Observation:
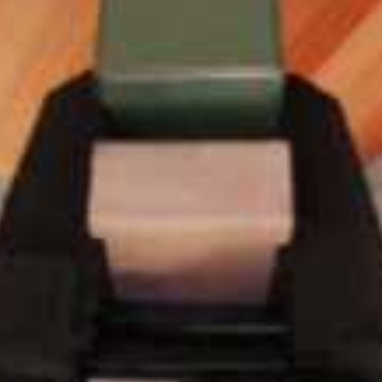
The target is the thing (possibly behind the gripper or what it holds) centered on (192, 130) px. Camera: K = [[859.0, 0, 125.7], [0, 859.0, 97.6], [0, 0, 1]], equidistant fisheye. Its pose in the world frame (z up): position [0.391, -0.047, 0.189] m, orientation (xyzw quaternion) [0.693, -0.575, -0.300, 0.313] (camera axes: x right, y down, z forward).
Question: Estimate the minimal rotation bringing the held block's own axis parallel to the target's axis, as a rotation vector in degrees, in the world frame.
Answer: [0, 1, 0]
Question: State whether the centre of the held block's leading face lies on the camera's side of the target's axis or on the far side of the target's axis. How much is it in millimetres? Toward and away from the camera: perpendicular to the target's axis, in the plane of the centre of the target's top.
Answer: far side, 4.7 mm
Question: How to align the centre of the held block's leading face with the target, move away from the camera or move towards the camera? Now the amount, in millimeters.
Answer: towards, 4.7 mm
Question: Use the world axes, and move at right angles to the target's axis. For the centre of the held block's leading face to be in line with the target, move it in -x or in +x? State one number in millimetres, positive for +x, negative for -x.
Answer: 4.5
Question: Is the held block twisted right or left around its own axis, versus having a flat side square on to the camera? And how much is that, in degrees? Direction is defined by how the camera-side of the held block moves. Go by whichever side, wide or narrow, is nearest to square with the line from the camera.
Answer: left, 2 deg
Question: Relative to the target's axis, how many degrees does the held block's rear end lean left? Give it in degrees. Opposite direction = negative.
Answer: 0
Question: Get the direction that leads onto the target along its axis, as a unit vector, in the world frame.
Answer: [0.00, 0.00, -1.00]
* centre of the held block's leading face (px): [193, 189]
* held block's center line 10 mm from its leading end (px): [191, 242]
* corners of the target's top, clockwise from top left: [90, 75], [286, 71], [278, 177], [112, 180]
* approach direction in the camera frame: [0.06, -0.78, 0.62]
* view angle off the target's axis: 53 deg
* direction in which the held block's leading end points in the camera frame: [0.06, -0.79, 0.60]
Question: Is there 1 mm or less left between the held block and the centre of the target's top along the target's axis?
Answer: no
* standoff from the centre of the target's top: 8.5 mm
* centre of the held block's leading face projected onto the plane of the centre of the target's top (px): [193, 147]
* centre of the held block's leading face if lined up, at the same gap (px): [191, 173]
